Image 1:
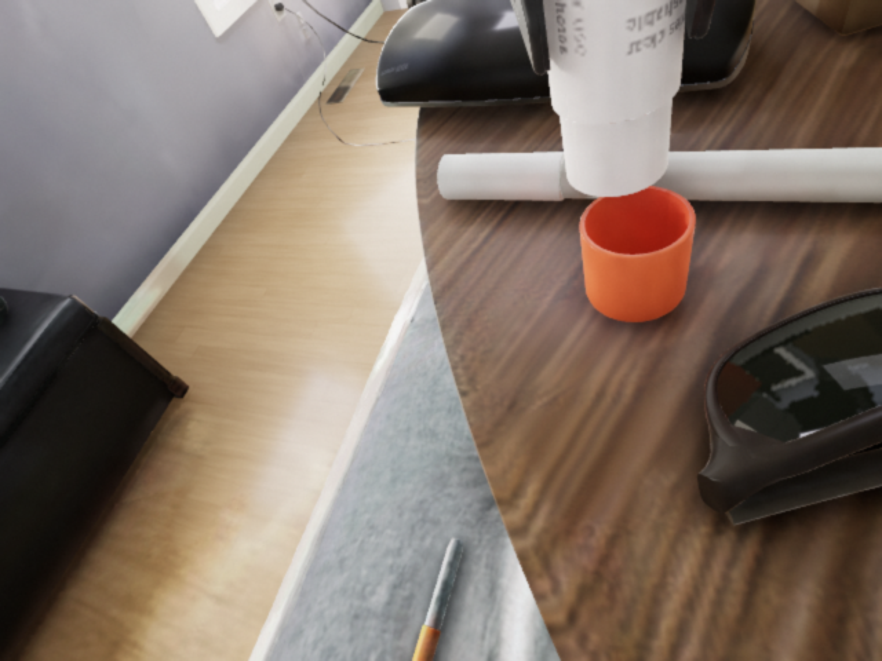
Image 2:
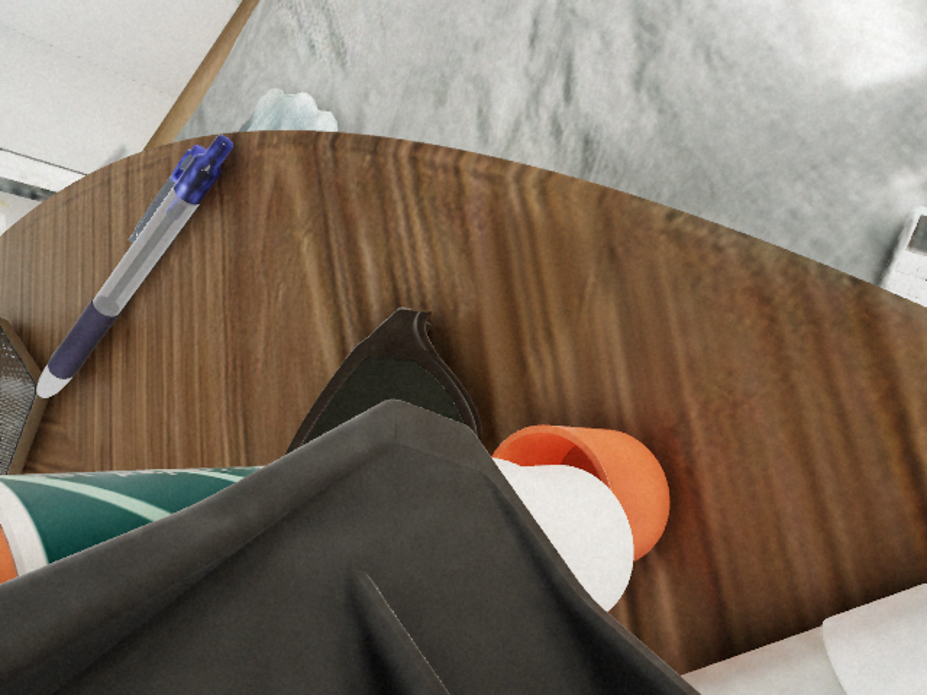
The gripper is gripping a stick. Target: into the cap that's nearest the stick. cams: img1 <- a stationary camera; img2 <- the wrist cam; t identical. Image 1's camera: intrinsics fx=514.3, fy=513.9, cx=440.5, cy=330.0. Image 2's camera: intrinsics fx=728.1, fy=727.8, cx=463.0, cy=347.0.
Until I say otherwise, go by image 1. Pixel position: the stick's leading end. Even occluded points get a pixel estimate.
(615, 166)

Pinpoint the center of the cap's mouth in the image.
(635, 219)

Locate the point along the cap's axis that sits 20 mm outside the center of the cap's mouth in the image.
(636, 148)

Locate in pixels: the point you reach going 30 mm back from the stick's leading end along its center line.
(612, 39)

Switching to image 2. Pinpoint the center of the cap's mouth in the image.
(541, 503)

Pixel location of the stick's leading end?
(561, 542)

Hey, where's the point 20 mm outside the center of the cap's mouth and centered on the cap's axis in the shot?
(470, 510)

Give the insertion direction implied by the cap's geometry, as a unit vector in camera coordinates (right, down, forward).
[0.61, 0.11, 0.78]

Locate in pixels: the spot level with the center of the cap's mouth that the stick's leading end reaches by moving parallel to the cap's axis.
(590, 537)

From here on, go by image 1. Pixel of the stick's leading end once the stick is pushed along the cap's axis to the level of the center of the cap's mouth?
(616, 196)

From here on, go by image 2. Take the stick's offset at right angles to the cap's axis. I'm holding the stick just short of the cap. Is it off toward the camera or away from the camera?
It's off toward the camera.

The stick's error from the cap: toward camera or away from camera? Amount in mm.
Toward camera, 8 mm.

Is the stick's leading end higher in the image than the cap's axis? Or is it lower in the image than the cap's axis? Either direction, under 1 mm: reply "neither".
lower

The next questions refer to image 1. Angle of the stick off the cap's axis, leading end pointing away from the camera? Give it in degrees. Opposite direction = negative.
-1.3

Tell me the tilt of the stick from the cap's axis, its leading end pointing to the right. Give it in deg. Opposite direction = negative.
0.5
